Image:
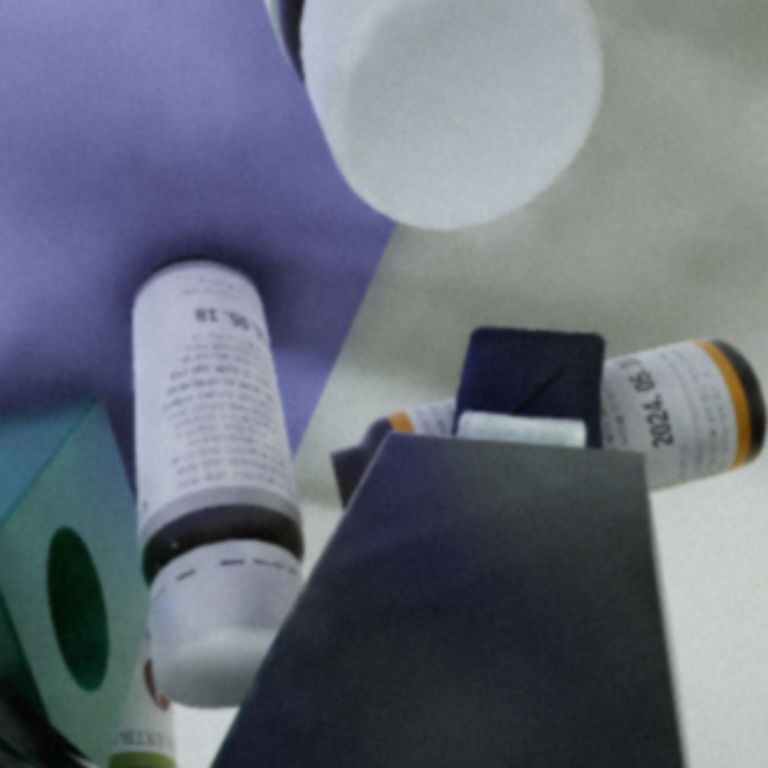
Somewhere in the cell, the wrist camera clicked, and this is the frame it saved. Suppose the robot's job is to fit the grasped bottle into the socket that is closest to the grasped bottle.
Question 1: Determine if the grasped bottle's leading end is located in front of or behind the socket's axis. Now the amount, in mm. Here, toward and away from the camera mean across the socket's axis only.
behind, 1.6 mm
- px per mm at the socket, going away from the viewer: 2.1
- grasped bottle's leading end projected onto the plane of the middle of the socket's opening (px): (75, 565)
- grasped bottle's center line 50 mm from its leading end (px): (626, 427)
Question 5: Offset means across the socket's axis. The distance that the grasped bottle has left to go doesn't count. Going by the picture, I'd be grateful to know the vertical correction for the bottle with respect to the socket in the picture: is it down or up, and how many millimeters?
Down, 6.5 mm
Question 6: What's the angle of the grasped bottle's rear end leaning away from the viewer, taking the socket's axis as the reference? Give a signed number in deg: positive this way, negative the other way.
1
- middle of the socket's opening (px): (80, 607)
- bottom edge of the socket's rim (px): (96, 691)
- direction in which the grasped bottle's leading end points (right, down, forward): [-0.97, 0.23, -0.12]
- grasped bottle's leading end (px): (340, 499)
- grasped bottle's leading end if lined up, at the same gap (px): (349, 539)
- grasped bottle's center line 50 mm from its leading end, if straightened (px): (627, 428)
